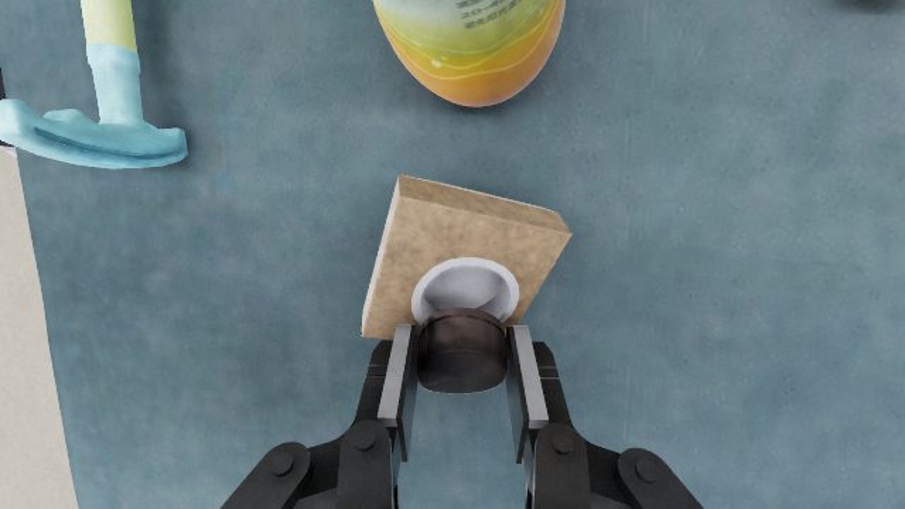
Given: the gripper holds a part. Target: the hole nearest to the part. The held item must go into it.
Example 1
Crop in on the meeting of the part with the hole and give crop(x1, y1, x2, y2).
crop(370, 230, 540, 400)
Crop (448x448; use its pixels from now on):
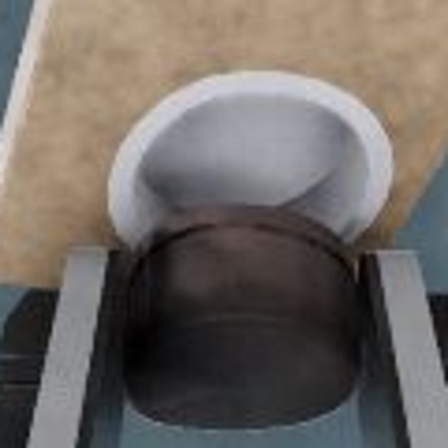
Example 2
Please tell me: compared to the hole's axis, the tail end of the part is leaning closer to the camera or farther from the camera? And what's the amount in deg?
Farther, 6°
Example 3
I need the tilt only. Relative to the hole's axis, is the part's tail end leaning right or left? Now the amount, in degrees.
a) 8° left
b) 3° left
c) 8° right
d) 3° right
a
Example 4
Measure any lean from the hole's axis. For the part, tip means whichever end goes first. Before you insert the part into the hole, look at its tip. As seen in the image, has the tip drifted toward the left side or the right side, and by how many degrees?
The right side, 8 degrees
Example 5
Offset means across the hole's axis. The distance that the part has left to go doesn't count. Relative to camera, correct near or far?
Near
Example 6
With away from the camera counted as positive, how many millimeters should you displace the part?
-10.3 mm
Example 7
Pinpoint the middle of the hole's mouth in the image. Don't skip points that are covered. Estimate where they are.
(249, 187)
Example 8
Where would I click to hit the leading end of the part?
(238, 270)
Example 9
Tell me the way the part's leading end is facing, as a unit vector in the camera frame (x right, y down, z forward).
[0.00, -0.70, 0.71]
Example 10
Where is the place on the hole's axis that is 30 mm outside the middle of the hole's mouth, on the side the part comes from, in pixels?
(290, 378)
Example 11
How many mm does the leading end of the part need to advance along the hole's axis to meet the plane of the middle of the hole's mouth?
4.9 mm
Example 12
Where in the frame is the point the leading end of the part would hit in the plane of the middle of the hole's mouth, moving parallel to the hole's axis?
(233, 243)
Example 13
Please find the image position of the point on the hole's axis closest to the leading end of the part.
(255, 214)
